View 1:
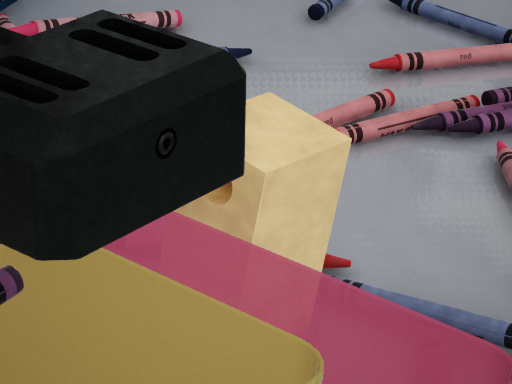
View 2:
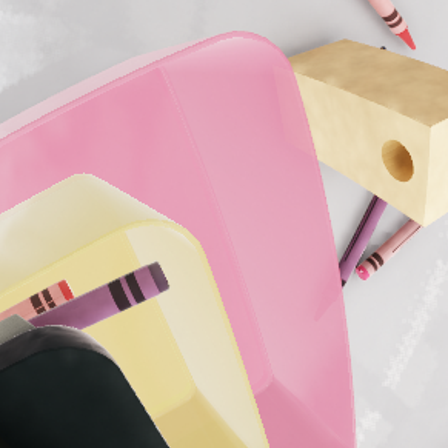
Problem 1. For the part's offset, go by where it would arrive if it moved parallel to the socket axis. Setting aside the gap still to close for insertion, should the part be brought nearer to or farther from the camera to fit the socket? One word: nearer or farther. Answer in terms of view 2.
nearer

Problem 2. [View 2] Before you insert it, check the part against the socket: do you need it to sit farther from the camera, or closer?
Closer

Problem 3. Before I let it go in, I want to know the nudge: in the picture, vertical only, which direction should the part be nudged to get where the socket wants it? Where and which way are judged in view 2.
Down

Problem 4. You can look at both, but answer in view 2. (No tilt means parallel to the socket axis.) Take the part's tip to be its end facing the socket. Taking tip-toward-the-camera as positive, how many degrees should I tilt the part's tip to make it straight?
-9 degrees

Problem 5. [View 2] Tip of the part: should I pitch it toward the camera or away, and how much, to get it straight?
Away, 9°

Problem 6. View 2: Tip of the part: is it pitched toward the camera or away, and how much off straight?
Toward, 9°
